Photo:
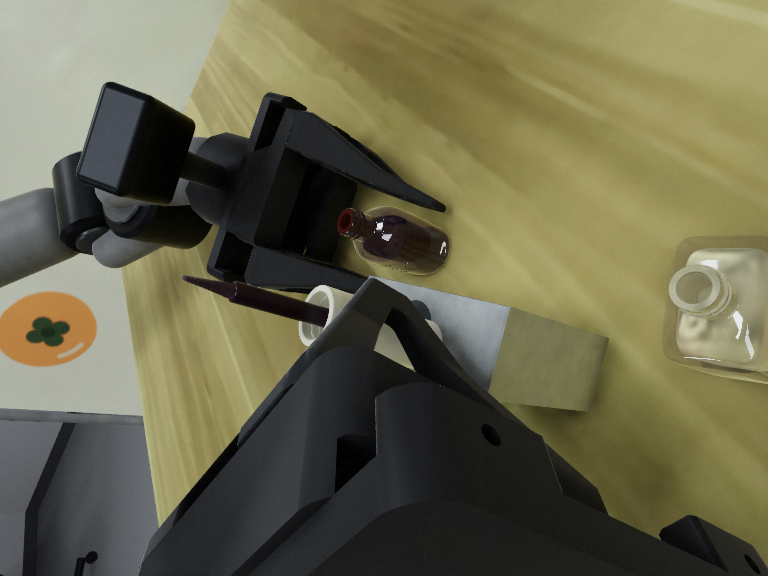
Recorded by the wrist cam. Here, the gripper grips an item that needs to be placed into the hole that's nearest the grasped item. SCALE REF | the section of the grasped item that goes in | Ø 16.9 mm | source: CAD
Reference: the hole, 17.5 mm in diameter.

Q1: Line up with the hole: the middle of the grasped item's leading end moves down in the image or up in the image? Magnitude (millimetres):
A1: up, 5.2 mm

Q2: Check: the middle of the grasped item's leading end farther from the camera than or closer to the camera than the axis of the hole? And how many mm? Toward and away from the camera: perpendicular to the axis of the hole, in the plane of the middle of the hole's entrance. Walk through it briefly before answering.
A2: Leading end at (424, 345), hole at (411, 326)
Gap along the axis ≈ 1.6 mm
Pushed straight in, it lands at (428, 346)
Its miss has a component of 20.0 px closer to the camera
Scale that way ≈ 2.19 px/mm
Offset = 20.0 / 2.19 = 9.1 mm
=> closer, 9.1 mm

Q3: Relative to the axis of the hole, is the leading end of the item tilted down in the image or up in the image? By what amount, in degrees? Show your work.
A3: Leading end at (424, 345)
50 mm back along its center line: (284, 306)
If it were straight, that would be at (287, 317)
The difference has a component of 10.1 px up in the image
At about 3.95 px/mm, that's 10.1 / 3.95 = 2.6 mm
Its rear end leans asin(2.6 / 50) = 3° that way, so its leading end points down in the image
=> down, 3°

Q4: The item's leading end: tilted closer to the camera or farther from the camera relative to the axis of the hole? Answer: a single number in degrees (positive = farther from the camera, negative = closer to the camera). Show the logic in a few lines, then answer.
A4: If it were straight, the item would be seen about 45° from end-on
It's seen about 48° from end-on
Its rear end leans 48 - 45 = 3° farther from the camera, so its leading end points closer to the camera
=> -3

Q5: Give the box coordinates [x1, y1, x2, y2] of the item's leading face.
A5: [407, 320, 442, 370]

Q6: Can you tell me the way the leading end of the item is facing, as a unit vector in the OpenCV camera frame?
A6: [0.77, 0.26, 0.58]

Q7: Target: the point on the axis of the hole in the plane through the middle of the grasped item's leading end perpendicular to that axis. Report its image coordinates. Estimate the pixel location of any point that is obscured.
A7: (408, 325)
